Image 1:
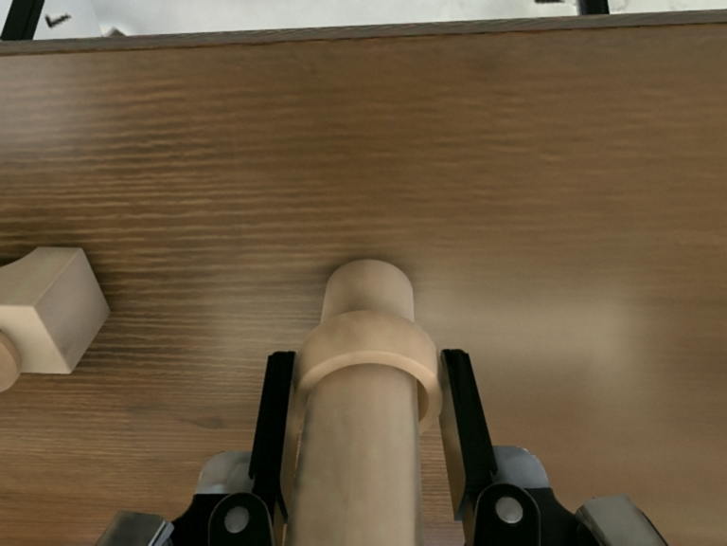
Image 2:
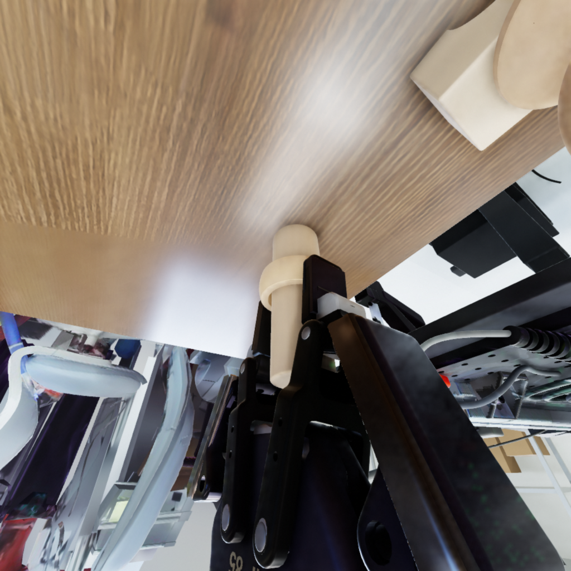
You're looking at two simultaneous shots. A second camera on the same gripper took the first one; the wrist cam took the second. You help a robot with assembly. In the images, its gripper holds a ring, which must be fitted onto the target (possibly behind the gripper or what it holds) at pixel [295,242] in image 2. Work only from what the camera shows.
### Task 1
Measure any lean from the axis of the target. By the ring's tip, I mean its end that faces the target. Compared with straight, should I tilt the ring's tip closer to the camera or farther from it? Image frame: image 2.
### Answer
Farther from the camera.
